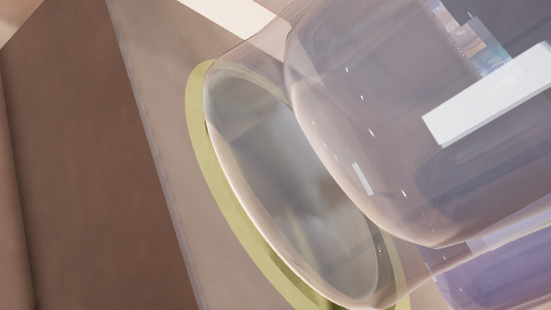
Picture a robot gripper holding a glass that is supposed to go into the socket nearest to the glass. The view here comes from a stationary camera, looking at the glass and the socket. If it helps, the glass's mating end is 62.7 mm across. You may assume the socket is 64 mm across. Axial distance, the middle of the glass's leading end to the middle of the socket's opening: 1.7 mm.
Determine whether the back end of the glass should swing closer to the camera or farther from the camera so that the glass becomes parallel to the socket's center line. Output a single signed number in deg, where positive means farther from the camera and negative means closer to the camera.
-1
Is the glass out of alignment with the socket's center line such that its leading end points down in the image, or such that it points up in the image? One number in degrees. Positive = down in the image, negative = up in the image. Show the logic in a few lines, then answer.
Leading end at x=298, y=180
50 mm back along its center line: x=509, y=38
If it were straight, that would be at x=506, y=35
The difference has a component of 4.2 px down in the image
At about 5.53 px/mm, that's 4.2 / 5.53 = 0.8 mm
Its back end leans asin(0.8 / 50) = 1° that way, so its leading end points up in the image
=> -1
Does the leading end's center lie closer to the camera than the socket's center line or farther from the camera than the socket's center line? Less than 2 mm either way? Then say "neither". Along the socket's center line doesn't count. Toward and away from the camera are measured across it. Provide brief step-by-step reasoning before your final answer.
Leading end at x=298, y=180, socket at x=306, y=192
Gap along the axis ≈ 1.7 mm
Pushed straight in, it lands at x=292, y=184
Its miss has a component of 7.0 px closer to the camera
Scale that way ≈ 1.73 px/mm
Offset = 7.0 / 1.73 = 4.0 mm
=> Closer
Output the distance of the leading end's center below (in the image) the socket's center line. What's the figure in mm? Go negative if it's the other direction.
-3.1
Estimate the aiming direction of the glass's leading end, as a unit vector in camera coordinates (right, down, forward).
[-0.72, 0.56, 0.41]
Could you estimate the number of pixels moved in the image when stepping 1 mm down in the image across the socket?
4.5
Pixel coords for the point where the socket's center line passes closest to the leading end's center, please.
x=312, y=188
